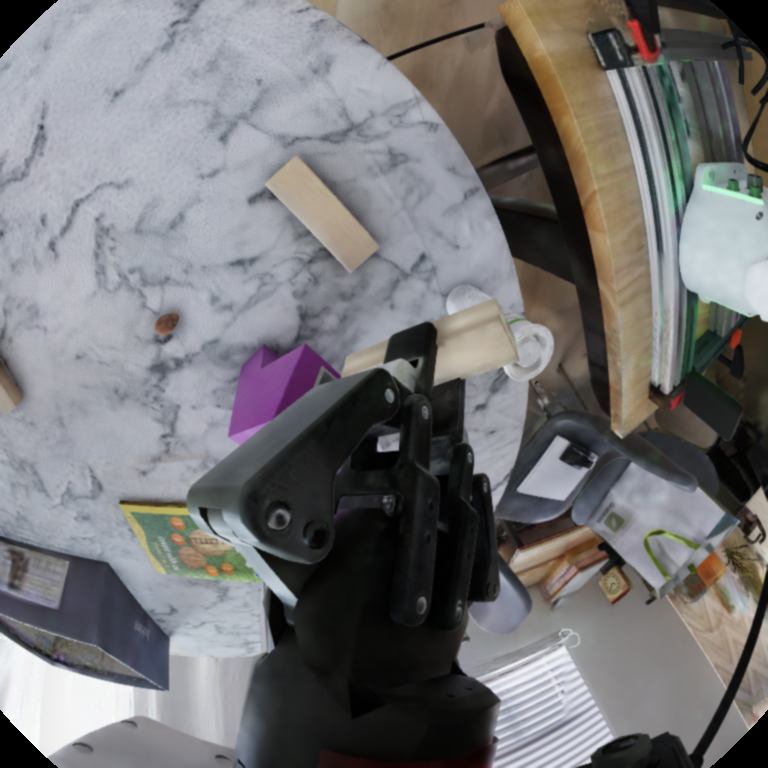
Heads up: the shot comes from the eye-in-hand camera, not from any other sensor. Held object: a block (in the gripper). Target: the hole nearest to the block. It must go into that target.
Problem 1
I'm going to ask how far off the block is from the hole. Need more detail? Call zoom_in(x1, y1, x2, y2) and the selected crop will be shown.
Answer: zoom_in(240, 230, 540, 530)
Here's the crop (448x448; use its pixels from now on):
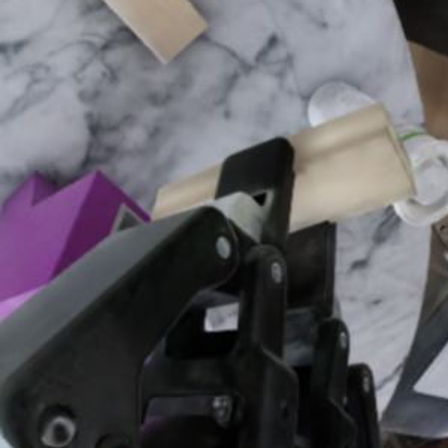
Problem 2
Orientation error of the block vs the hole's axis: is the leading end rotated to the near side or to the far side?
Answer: near side
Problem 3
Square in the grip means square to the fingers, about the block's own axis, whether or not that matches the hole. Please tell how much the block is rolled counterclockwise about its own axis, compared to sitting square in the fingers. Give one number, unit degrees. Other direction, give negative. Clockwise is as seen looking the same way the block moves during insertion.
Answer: -1.0
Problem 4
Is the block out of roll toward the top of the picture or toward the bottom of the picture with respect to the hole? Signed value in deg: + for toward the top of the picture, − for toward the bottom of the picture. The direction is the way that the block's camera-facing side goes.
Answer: -2.2
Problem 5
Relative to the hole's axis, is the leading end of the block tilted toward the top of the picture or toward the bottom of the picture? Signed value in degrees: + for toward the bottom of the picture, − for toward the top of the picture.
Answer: -1.4
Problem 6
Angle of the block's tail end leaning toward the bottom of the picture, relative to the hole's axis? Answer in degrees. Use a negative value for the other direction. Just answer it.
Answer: +1.4
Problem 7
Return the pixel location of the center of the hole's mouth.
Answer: (145, 253)
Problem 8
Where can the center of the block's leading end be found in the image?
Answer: (176, 227)
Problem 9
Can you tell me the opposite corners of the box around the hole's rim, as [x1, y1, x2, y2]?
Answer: [110, 209, 177, 296]
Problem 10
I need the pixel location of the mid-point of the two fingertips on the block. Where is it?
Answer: (282, 181)
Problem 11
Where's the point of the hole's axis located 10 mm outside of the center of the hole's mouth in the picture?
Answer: (166, 245)
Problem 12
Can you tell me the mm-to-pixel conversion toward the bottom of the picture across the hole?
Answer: 2.9
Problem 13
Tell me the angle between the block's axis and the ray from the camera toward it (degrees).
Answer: 56.6
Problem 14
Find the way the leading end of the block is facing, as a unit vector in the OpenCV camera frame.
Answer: [-0.83, 0.28, 0.49]
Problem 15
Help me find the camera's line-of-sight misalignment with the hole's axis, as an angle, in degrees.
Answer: 48.5
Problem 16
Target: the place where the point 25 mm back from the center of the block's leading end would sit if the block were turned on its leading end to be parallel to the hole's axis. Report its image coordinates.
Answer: (239, 203)
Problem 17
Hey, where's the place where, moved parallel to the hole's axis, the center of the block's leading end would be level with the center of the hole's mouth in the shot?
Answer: (136, 242)
